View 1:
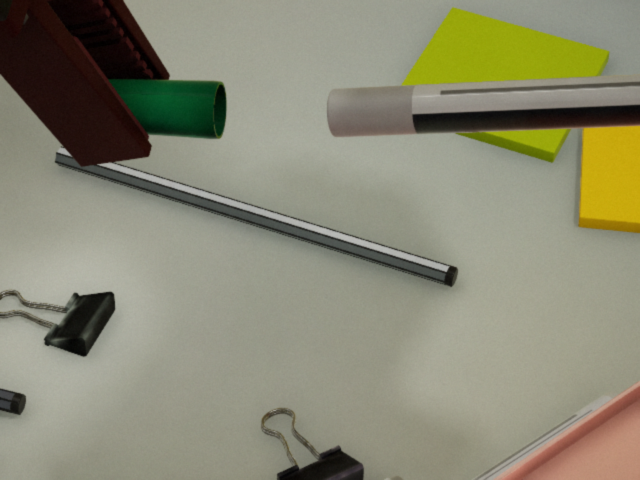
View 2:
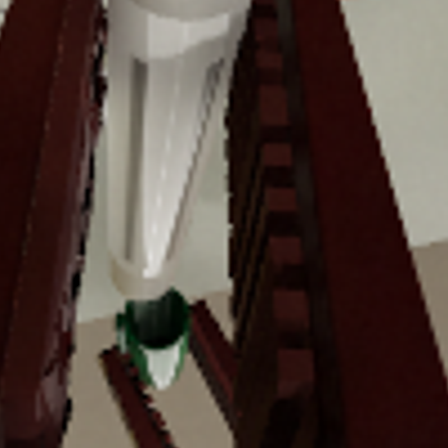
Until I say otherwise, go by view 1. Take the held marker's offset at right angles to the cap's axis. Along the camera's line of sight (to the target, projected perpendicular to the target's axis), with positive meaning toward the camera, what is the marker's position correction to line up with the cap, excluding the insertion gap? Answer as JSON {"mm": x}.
{"mm": 2.3}
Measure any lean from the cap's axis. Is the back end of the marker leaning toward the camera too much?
Yes
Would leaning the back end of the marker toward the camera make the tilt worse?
Yes
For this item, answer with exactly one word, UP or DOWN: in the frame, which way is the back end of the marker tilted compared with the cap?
UP
